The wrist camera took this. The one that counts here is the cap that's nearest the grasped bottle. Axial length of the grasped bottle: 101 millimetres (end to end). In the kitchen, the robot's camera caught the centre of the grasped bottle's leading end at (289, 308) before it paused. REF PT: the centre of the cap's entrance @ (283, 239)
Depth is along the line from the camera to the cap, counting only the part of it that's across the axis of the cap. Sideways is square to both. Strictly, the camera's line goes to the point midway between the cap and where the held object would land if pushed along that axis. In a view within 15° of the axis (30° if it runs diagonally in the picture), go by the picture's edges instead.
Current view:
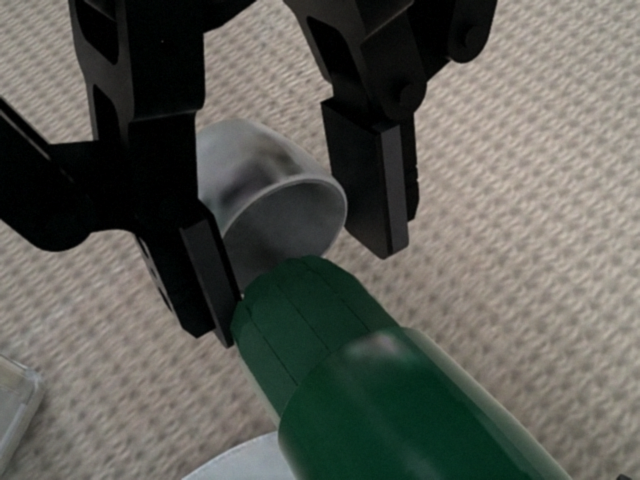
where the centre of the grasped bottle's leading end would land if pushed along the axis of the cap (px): (253, 260)
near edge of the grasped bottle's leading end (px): (258, 272)
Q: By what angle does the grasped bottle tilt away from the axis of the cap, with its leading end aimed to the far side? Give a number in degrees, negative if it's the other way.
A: +11
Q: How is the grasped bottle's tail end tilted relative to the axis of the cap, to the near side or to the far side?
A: near side
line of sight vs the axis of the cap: 54 degrees
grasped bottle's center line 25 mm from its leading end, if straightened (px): (350, 390)
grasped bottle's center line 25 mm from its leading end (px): (344, 380)
